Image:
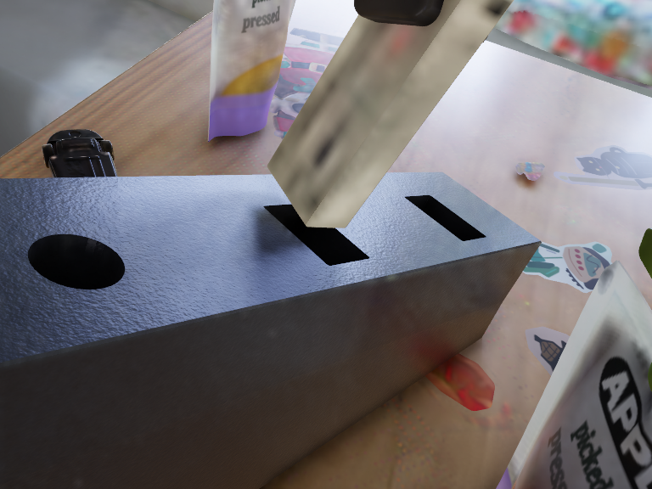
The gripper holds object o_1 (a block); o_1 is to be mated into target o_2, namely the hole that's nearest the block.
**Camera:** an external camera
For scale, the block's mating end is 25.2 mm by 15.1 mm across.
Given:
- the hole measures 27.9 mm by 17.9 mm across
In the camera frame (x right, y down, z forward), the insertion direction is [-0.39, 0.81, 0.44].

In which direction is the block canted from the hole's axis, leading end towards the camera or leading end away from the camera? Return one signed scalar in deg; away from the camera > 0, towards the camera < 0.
6
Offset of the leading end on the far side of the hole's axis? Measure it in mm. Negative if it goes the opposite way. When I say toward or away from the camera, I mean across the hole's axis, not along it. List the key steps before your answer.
Leading end at [305, 197], hole at [316, 232]
Gap along the axis ≈ 4.8 mm
Pushed straight in, it lands at [299, 211]
Its miss has a component of 11.4 px away from the camera
Scale that way ≈ 1.49 px/mm
Offset = 11.4 / 1.49 = 7.7 mm
Final answer: 7.7
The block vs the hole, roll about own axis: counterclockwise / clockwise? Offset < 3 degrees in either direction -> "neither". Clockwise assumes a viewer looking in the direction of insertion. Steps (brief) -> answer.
Across its leading end, its midline runs from [285, 168] to [326, 228]
Matched to the hole, that would run from [281, 168] to [331, 228]
So it's rolled about 8° clockwise
Final answer: clockwise
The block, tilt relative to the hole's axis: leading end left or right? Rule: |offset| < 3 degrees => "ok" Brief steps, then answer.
Leading end at [305, 197]
50 mm back along its center line: [404, 45]
If it were straight, that would be at [380, 27]
The difference has a component of 29.3 px right
At about 4.08 px/mm, that's 29.3 / 4.08 = 7.2 mm
Its tail end leans asin(7.2 / 50) = 8° that way, so its leading end points left
Final answer: left
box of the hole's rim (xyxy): [262, 203, 370, 266]
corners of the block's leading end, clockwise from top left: [265, 166], [304, 170], [345, 229], [305, 227]
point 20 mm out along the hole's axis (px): [345, 169]
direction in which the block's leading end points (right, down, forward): [-0.50, 0.70, 0.51]
